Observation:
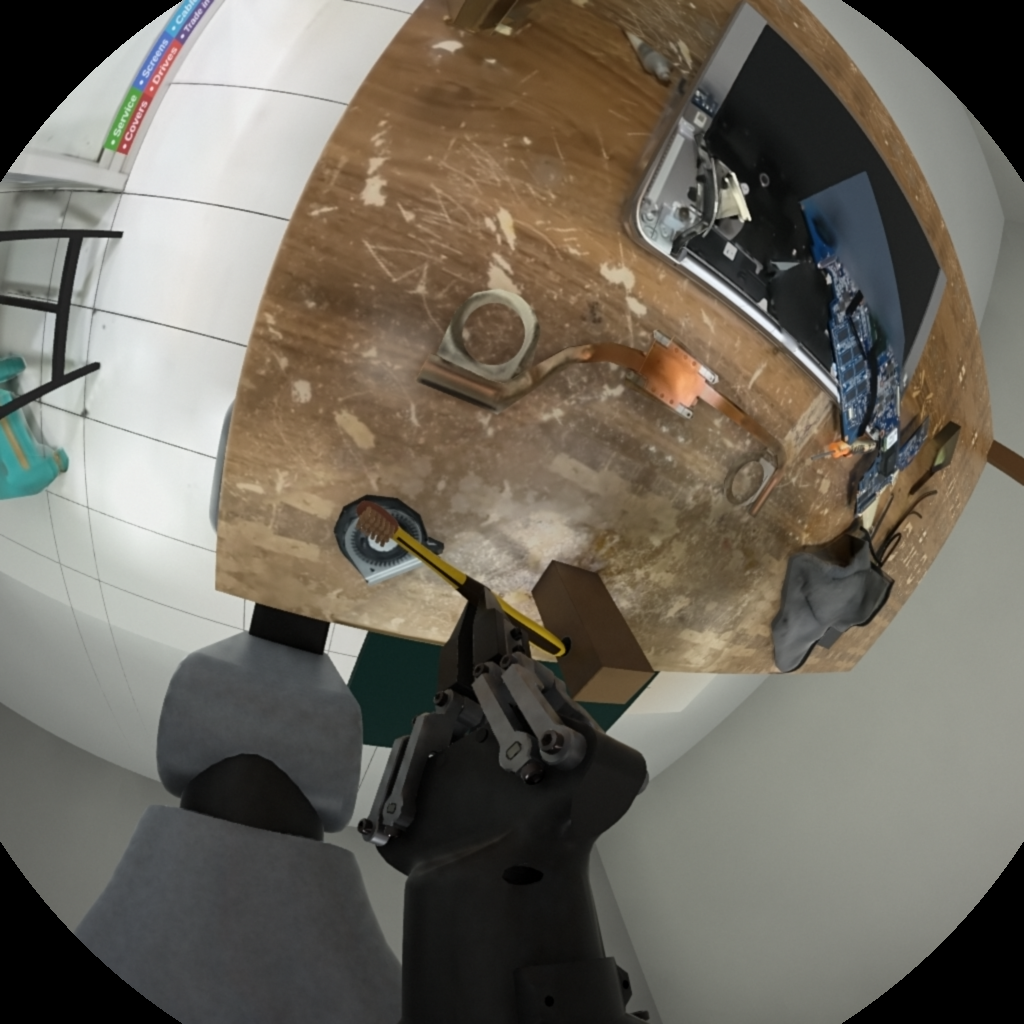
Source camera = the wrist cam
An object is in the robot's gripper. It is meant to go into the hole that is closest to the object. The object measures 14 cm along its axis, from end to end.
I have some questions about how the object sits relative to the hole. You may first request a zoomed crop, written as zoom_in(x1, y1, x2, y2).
zoom_in(470, 610, 580, 720)
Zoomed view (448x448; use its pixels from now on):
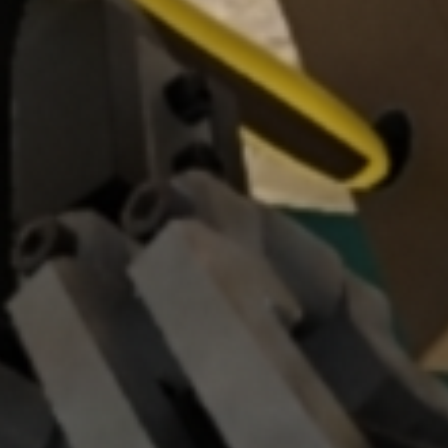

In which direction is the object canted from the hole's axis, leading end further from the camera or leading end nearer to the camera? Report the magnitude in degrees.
Further, 10 degrees

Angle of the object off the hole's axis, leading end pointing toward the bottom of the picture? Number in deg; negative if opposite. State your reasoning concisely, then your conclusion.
Leading end at (376, 174)
30 mm back along its center line: (238, 81)
If it were straight, that would be at (194, 141)
The difference has a component of 67.3 px toward the top of the picture
At about 7.49 px/mm, that's 67.3 / 7.49 = 9.0 mm
Its rear end leans asin(9.0 / 30) = 17° that way, so its leading end points toward the bottom of the picture
Answer: 17

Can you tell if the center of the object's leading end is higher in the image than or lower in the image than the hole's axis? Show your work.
Leading end at (376, 174), hole at (386, 149)
Gap along the axis ≈ 3.4 mm
Pushed straight in, it lands at (395, 177)
Its miss has a component of 25.7 px toward the bottom of the picture
Scale that way ≈ 6.88 px/mm
Offset = 25.7 / 6.88 = 3.7 mm
Answer: Lower

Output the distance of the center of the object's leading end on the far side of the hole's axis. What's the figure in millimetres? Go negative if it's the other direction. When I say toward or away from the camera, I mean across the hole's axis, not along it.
-3.4
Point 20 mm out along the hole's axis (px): (270, 128)
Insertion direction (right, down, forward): [0.86, 0.31, 0.40]
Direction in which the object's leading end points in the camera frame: [0.67, 0.60, 0.44]
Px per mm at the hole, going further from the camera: 4.0
